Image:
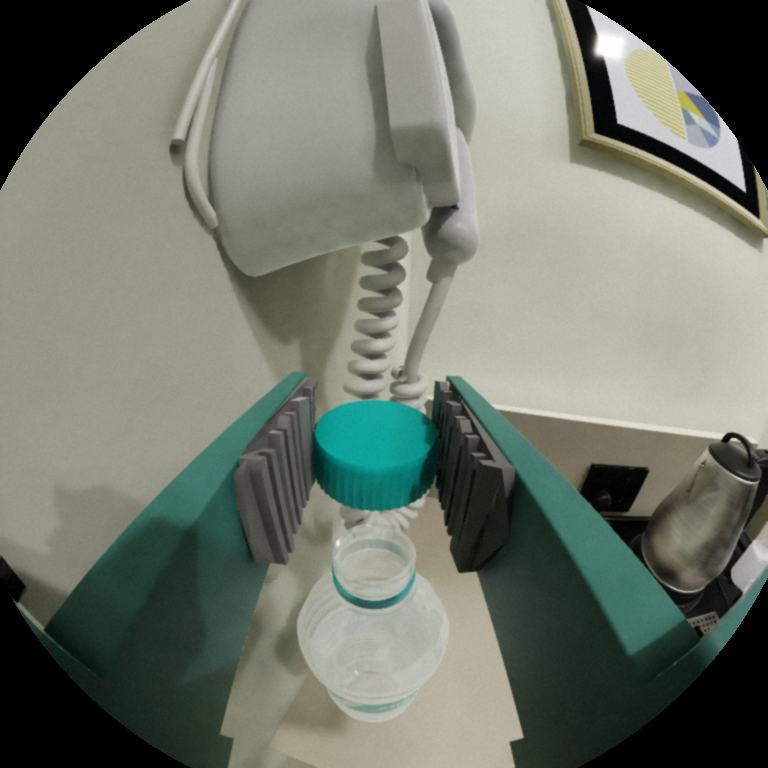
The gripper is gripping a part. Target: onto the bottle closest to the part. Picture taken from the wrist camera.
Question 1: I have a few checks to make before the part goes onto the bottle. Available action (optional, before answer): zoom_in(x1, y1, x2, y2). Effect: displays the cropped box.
zoom_in(230, 390, 460, 620)
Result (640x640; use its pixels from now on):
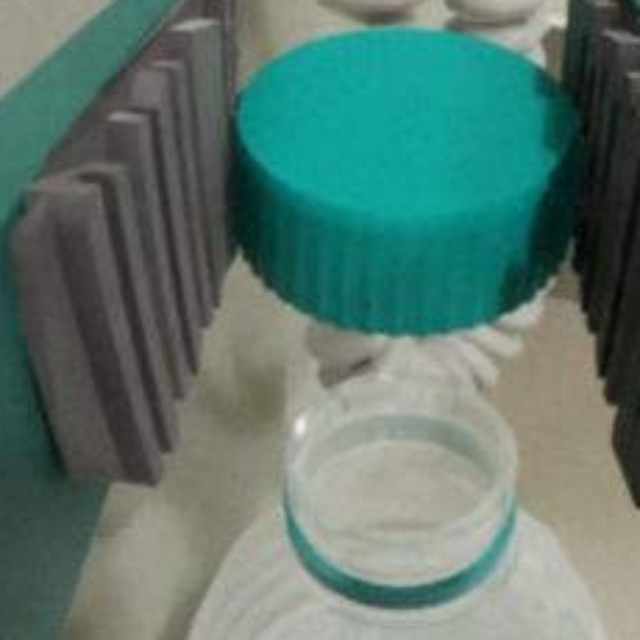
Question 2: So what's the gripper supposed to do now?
Swing the part's tail end 4.0° away from the viewer, pivoting on its lower end. Shift the part 0.6 mm toward the viewer. Then slide it straight on.
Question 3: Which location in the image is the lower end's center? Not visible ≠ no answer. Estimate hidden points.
[403, 211]
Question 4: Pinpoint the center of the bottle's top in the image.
[400, 448]
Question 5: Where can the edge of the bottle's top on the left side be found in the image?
[283, 443]
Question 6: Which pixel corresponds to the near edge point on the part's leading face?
[401, 338]
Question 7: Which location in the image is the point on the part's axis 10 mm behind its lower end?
[406, 124]
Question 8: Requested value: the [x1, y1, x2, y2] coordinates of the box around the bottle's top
[283, 366, 517, 544]
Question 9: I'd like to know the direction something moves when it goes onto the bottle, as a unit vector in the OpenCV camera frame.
[-0.03, 0.94, 0.35]
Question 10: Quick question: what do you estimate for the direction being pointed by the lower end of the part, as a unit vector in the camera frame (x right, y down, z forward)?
[-0.04, 0.91, 0.41]
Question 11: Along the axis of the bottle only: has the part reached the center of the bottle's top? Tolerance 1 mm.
No
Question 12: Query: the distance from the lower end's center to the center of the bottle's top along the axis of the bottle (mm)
35.9
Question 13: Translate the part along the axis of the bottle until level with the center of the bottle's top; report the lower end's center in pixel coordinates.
[400, 444]
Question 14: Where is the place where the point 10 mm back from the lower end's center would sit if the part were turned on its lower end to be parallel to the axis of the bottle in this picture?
[405, 120]
